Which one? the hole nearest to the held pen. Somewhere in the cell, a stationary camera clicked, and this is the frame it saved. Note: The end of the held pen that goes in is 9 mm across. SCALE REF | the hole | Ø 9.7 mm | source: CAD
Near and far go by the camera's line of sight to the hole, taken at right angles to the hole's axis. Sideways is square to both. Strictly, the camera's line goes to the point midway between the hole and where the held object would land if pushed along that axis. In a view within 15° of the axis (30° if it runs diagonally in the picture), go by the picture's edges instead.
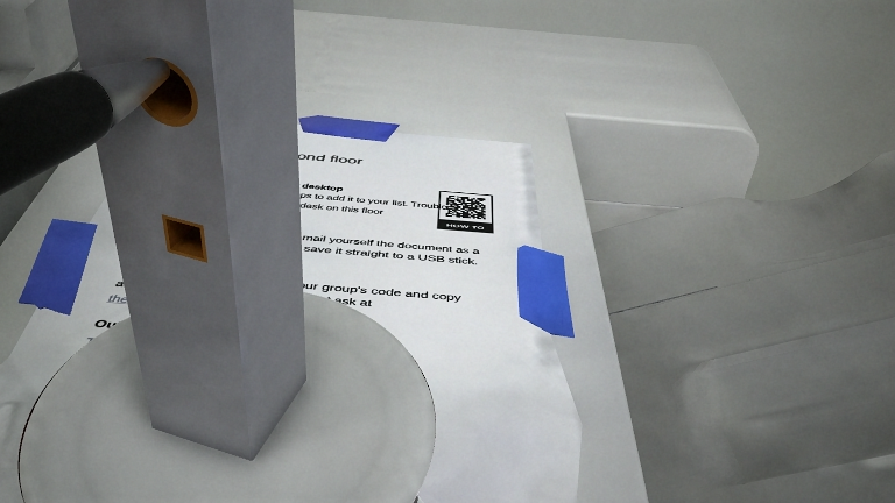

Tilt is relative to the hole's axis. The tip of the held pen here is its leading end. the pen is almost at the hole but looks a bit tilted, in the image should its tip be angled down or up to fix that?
its tip should be angled up.
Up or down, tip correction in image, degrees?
Up 5°
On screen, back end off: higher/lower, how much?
Higher, 5°
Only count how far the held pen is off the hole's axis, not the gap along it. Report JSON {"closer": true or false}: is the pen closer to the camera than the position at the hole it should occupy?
{"closer": true}
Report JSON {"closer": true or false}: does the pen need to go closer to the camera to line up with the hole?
{"closer": false}
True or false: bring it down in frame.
True
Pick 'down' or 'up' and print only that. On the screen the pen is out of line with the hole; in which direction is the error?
up
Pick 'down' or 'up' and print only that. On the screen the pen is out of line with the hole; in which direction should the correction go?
down
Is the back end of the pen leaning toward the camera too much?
Yes
